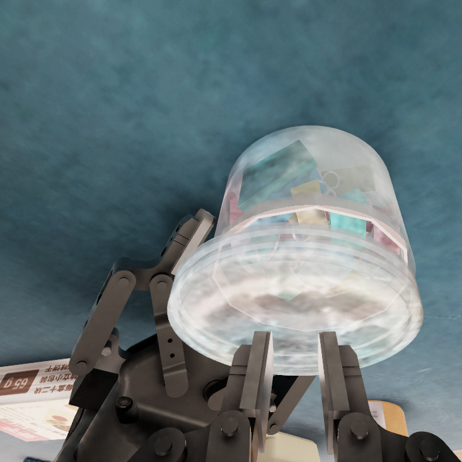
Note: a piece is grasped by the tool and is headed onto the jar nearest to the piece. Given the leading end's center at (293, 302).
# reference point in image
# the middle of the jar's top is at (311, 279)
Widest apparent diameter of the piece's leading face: 243 px
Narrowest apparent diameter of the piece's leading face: 130 px
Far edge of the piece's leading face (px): (295, 352)
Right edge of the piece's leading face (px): (414, 302)
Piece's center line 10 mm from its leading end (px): (293, 323)
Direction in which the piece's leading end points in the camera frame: [0.03, -0.72, 0.69]
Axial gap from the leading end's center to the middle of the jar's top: 18 mm
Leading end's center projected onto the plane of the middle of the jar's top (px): (294, 269)
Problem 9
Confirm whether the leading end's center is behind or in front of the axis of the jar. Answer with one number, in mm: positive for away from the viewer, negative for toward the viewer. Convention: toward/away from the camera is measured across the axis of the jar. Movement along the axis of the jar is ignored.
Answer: -7
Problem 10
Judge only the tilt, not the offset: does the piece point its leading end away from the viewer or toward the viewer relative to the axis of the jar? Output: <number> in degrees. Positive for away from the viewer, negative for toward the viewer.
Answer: -4
